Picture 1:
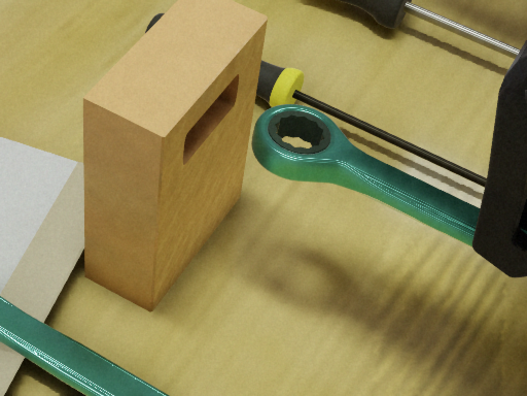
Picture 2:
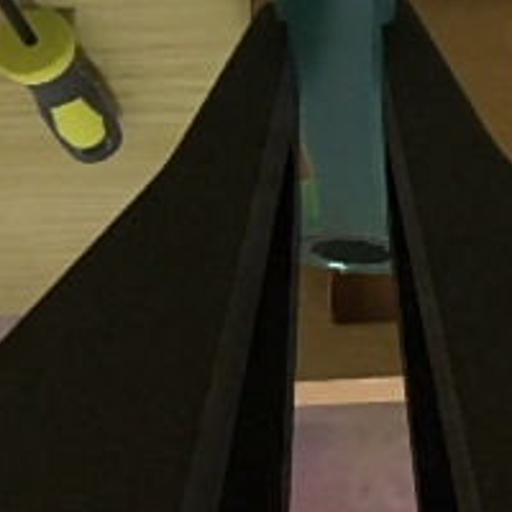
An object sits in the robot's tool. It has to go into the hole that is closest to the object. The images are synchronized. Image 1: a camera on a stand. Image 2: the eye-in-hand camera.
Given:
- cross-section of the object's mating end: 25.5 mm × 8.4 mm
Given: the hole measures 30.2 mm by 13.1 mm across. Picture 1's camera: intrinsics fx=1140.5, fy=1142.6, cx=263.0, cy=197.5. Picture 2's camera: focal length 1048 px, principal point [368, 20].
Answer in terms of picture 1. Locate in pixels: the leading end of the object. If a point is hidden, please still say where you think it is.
[257, 123]
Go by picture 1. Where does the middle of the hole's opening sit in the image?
[211, 119]
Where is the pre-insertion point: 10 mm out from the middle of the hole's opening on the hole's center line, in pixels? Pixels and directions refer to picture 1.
[242, 133]
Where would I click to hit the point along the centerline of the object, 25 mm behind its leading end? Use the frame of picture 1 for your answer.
[335, 160]
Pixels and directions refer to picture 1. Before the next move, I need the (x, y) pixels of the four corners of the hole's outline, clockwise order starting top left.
[240, 71], [235, 103], [182, 168], [185, 135]
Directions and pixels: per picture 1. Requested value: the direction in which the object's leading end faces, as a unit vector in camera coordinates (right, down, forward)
[-0.87, -0.43, 0.22]
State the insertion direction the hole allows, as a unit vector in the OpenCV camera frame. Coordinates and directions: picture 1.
[-0.87, -0.43, 0.23]
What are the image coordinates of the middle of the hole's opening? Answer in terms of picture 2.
[410, 285]
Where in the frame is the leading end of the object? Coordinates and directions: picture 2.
[355, 250]
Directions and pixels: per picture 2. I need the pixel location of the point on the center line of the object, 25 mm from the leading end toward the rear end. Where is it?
[352, 204]
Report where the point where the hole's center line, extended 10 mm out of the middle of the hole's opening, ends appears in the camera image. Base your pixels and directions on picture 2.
[411, 270]
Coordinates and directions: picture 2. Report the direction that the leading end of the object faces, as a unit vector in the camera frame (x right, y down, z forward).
[0.01, 0.48, 0.88]
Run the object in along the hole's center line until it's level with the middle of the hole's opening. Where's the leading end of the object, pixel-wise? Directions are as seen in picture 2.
[356, 265]
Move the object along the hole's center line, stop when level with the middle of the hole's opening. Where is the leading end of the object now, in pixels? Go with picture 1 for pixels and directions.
[227, 108]
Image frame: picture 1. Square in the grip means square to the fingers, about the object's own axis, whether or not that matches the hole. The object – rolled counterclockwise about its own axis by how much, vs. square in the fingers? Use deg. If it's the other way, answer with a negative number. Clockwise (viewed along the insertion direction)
-8
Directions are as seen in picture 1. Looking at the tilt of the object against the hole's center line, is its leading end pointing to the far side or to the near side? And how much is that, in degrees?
0 degrees
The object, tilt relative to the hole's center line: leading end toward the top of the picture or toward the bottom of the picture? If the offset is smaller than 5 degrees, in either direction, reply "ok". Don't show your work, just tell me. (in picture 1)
ok
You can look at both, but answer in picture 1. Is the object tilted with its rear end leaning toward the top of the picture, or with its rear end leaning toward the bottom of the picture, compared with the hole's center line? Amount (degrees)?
0 degrees
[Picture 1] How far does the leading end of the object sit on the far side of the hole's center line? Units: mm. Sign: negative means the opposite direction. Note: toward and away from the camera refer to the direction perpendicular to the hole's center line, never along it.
9.4
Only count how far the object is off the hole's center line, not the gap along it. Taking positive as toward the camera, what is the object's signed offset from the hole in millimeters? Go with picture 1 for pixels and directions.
-9.4 mm
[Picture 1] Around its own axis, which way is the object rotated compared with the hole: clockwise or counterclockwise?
Clockwise
